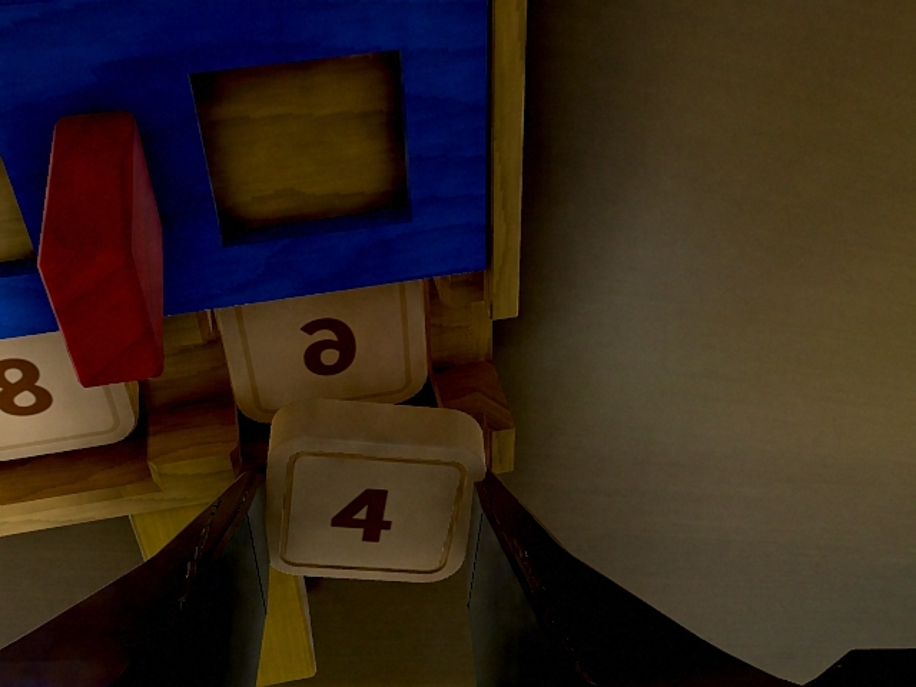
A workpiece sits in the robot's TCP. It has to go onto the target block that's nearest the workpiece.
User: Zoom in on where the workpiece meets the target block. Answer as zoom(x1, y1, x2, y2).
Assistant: zoom(90, 130, 530, 570)
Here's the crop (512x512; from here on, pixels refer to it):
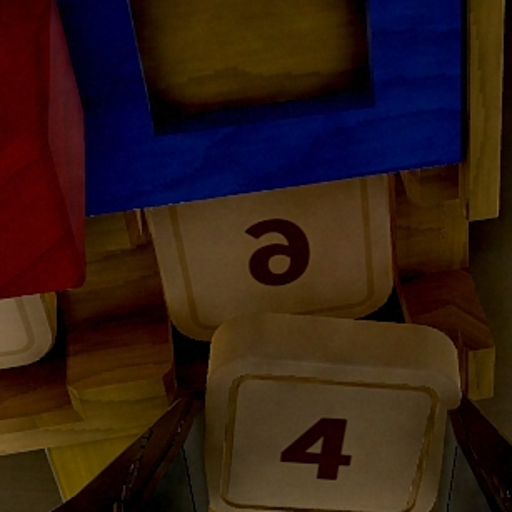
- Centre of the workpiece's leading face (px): (327, 400)
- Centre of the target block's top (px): (276, 252)
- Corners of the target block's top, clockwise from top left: (137, 178), (387, 142), (396, 315), (176, 351)
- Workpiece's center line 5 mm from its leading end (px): (327, 432)
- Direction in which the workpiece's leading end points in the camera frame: [-0.05, -0.65, 0.76]
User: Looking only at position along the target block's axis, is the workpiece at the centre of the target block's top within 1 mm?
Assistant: No
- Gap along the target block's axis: 14.6 mm
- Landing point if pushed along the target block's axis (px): (310, 314)
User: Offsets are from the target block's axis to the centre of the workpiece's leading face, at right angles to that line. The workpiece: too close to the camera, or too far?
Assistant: Too far
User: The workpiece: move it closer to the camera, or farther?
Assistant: Closer
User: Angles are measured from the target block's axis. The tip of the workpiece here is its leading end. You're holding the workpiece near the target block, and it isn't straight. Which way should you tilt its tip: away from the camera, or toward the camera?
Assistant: toward
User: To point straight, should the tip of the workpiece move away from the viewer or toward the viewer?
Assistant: toward
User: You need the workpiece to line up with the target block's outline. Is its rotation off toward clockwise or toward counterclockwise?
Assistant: It's off toward clockwise.
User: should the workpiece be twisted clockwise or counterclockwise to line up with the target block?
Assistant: counterclockwise
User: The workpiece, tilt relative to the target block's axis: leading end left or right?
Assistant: Right
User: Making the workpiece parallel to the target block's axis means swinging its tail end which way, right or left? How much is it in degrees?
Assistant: Right, 9 degrees
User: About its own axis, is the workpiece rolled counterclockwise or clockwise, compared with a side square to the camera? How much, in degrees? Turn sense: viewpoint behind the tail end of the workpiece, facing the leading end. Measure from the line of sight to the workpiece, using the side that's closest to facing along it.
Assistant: Clockwise, 6 degrees
